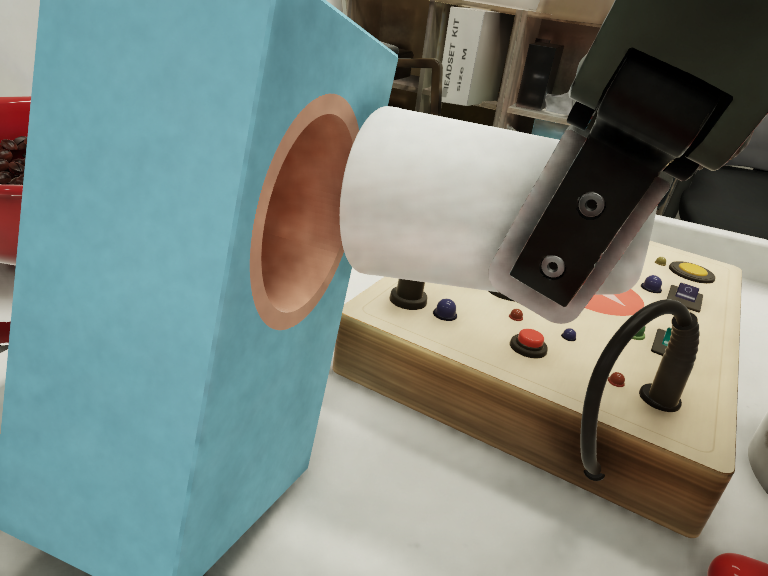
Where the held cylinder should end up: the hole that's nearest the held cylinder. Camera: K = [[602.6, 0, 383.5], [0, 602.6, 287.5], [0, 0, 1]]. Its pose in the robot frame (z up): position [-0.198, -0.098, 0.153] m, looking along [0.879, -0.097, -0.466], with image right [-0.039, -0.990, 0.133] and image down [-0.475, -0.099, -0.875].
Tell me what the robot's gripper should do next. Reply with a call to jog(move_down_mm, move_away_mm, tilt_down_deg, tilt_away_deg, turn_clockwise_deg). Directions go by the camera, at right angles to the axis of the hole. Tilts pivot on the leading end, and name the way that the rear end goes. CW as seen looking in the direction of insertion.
jog(10.1, -24.3, 4, 6, 0)

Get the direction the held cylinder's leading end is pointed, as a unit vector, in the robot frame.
[0.45, 0.89, -0.11]

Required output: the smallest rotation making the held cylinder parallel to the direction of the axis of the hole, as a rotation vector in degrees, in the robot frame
[6, -2, 4]

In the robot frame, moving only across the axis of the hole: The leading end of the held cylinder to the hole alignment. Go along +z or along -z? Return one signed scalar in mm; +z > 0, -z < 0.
-0.4

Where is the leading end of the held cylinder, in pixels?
[377, 192]

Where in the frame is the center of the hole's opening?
[314, 216]

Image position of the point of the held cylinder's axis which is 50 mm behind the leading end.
[562, 222]

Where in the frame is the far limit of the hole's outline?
[347, 222]

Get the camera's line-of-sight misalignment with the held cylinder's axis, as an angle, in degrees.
67°

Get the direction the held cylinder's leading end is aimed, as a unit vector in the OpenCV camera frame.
[-0.91, -0.21, 0.35]

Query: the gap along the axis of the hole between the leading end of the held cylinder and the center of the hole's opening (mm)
6.2 mm

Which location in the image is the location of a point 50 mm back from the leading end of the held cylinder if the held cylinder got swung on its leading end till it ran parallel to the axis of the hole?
[560, 238]

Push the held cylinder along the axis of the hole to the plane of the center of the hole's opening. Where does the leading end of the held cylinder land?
[356, 186]
